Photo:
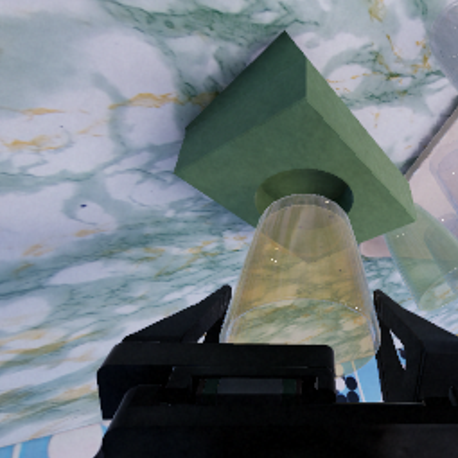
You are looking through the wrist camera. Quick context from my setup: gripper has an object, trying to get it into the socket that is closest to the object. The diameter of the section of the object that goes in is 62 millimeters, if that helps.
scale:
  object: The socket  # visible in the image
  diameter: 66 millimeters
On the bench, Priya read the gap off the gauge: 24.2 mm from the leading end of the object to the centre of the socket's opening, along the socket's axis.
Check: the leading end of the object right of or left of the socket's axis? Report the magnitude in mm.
0 mm

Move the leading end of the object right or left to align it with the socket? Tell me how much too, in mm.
0 mm

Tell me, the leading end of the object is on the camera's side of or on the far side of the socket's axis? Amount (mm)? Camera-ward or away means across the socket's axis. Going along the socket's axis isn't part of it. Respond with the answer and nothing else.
7 mm to the camera's side

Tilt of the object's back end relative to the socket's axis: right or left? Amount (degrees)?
1° left

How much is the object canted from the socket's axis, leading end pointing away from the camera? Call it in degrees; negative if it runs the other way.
11

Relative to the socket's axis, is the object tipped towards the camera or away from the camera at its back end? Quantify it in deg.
11° towards
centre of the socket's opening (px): (304, 202)
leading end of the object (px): (304, 226)
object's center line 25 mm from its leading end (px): (304, 257)
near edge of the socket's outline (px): (304, 168)
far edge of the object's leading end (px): (304, 255)
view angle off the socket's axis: 52°
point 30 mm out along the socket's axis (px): (304, 239)
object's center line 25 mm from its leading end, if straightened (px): (304, 261)
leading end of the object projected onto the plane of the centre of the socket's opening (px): (304, 195)
